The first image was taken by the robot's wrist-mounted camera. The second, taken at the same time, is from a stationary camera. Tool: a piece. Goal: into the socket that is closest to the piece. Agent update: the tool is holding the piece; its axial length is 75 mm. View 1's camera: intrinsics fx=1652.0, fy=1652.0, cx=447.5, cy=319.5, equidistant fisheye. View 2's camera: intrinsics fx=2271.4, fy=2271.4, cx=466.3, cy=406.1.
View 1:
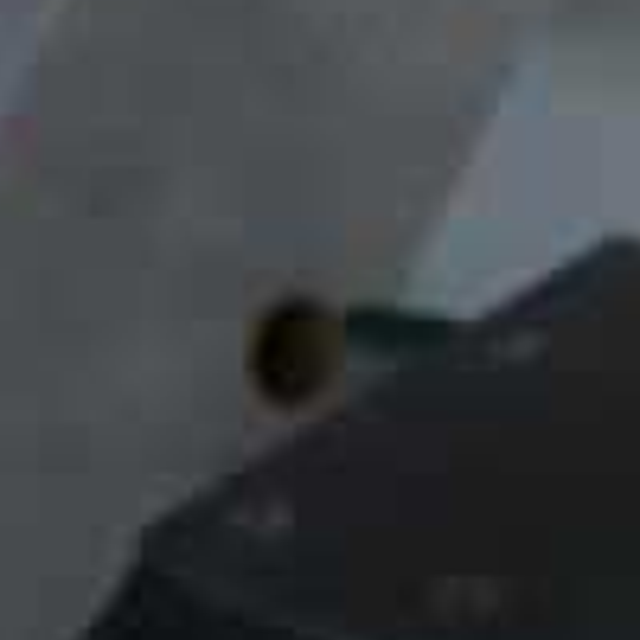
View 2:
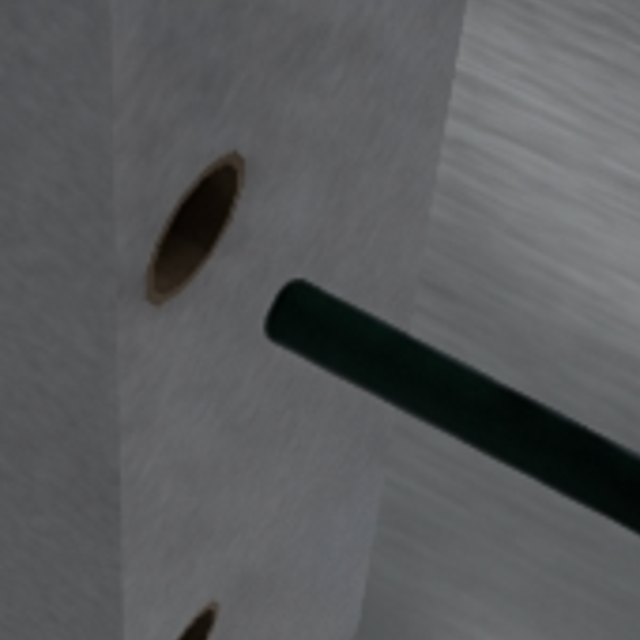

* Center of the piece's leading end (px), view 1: (354,326)
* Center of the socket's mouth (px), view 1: (294,353)
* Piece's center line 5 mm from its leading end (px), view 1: (394,336)
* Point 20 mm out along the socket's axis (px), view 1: (455,413)
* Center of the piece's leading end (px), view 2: (274,303)
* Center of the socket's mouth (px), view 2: (195,229)
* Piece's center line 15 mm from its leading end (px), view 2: (482,420)
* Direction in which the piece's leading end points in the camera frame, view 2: [-0.87, -0.49, 0.11]
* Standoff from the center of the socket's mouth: 5.7 mm
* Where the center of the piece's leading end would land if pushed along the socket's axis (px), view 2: (198,261)
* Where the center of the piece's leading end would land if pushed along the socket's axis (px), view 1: (311,312)

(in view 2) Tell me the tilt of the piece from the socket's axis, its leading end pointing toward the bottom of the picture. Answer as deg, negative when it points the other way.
-0.4

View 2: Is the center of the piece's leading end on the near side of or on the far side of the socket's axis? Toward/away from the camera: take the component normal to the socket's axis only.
Far side

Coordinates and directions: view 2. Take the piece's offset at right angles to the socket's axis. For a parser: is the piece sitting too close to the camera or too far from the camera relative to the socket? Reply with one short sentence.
It is too far from the camera.

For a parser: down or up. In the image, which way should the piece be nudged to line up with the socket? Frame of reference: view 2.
up

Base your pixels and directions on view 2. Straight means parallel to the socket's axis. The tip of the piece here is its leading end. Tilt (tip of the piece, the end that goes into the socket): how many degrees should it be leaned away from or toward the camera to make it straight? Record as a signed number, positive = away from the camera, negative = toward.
4.3°

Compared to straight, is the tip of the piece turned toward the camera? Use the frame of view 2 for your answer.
Yes

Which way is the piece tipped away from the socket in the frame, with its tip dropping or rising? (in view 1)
dropping

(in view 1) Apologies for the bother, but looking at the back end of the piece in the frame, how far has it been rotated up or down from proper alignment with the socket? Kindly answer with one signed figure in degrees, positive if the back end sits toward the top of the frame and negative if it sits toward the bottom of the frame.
+4.1°

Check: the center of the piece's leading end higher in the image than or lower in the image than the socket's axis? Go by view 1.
Higher

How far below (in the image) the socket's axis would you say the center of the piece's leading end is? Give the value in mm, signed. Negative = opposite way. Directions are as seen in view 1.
-3.8
